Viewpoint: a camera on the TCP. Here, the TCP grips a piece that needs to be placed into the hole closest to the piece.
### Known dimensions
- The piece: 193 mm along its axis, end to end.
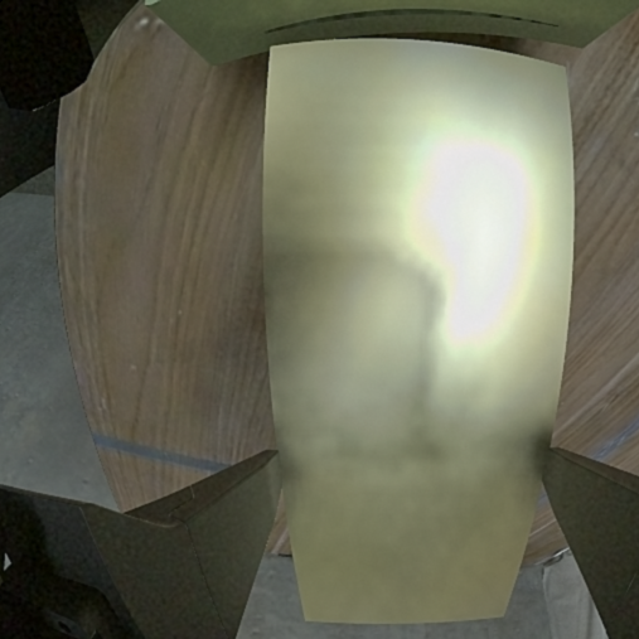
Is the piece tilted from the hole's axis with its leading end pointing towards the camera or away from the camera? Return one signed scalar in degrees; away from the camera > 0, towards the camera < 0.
5

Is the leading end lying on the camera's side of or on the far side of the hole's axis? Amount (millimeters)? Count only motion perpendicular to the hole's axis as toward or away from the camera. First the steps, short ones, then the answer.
Leading end at (424, 40), hole at (419, 11)
Gap along the axis ≈ 10.3 mm
Pushed straight in, it lands at (418, 12)
Its miss has a component of 1.3 px away from the camera
Scale that way ≈ 1.78 px/mm
Offset = 1.3 / 1.78 = 0.7 mm
So: Far side, 0.7 mm

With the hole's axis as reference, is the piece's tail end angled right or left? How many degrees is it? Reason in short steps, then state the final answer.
Leading end at (424, 40)
50 mm back along its center line: (426, 208)
If it were straight, that would be at (447, 210)
The difference has a component of 20.4 px left
At about 4.01 px/mm, that's 20.4 / 4.01 = 5.1 mm
Its tail end leans asin(5.1 / 50) = 6° that way, so its leading end points right
So: Left, 6°
